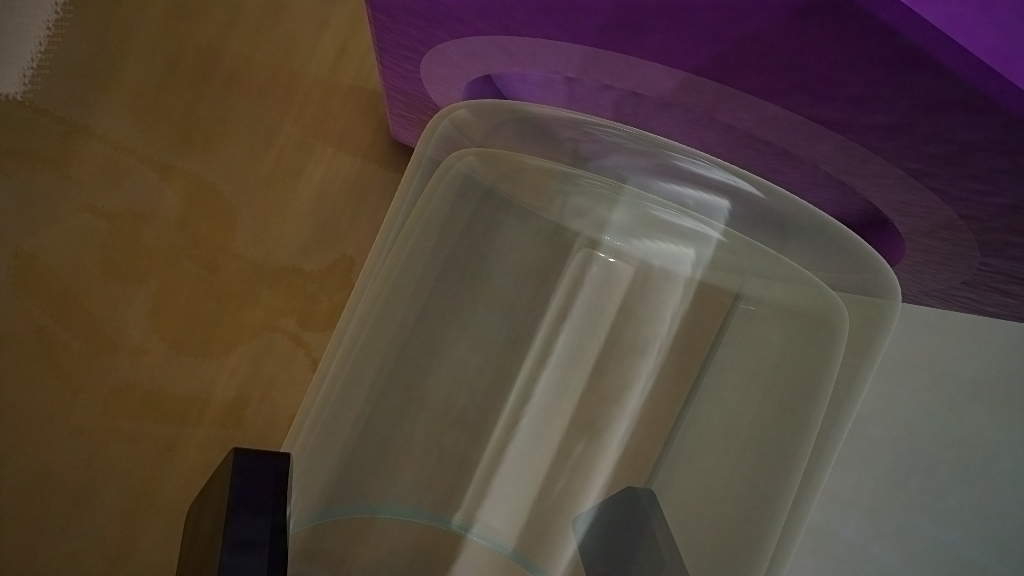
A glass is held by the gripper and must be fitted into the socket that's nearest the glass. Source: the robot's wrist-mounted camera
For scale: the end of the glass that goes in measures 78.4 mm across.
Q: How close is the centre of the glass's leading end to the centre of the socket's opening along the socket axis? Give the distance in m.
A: 0.0057 m

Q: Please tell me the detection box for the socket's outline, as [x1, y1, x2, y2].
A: [463, 71, 904, 273]

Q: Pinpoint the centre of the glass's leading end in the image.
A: (645, 203)

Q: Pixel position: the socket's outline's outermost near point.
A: (691, 109)

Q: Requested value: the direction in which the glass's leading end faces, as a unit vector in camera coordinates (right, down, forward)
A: [0.40, -0.92, -0.04]

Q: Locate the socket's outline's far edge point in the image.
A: (639, 222)

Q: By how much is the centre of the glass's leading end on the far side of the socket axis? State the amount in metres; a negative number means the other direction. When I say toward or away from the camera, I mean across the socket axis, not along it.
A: -0.0122

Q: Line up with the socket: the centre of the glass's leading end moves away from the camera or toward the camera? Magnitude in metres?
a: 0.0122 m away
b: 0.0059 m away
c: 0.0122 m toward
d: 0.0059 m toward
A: a

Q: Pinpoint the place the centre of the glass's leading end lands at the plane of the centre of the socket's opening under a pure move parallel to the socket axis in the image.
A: (659, 172)

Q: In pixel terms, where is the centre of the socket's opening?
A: (654, 189)

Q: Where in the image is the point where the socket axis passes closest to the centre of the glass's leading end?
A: (642, 216)

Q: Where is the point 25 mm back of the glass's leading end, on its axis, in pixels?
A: (587, 334)

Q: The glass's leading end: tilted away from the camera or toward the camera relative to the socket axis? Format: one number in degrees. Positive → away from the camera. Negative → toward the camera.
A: 0
